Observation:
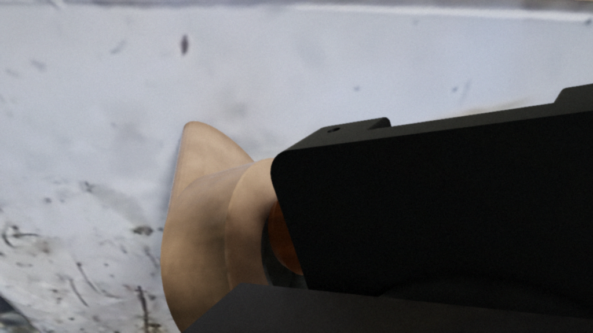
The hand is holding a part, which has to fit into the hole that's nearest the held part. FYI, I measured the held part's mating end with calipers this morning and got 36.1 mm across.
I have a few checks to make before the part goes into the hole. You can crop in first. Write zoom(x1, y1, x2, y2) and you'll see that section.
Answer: zoom(160, 90, 390, 320)
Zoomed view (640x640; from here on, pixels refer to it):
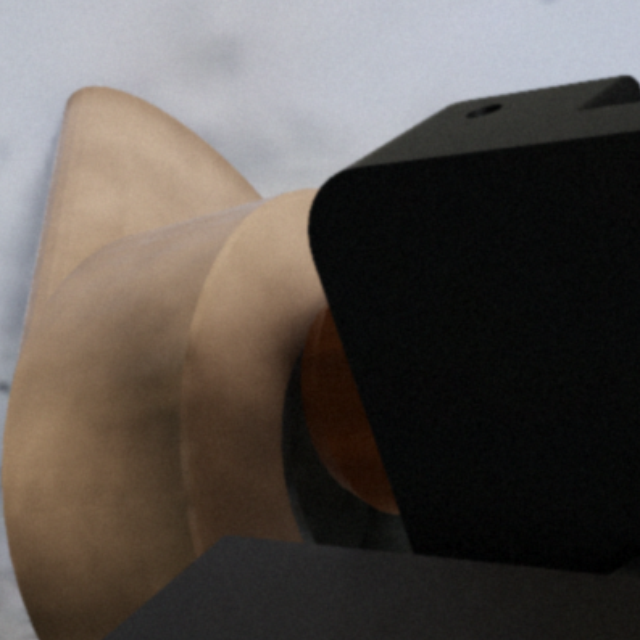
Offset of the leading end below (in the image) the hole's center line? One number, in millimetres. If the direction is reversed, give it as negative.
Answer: -9.5
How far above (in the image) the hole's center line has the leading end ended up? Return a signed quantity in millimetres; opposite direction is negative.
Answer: +9.5
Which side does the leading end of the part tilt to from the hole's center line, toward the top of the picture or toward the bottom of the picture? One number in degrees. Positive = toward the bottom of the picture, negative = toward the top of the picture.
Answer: -1
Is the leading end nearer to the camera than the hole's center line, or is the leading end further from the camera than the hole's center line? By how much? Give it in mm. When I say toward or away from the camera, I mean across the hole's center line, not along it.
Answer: nearer, 4.5 mm
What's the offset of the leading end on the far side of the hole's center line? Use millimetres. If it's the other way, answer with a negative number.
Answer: -4.5
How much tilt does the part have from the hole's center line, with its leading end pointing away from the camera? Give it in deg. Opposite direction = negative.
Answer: +1
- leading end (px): (361, 394)
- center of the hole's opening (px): (367, 457)
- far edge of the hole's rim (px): (431, 444)
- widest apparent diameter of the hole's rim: 260 px
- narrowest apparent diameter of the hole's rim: 141 px
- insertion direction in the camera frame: [-0.83, 0.21, 0.51]
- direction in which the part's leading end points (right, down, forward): [-0.83, 0.19, 0.53]
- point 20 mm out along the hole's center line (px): (481, 441)
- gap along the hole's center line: 3.6 mm
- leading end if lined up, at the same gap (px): (387, 454)
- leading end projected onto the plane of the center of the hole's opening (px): (342, 397)
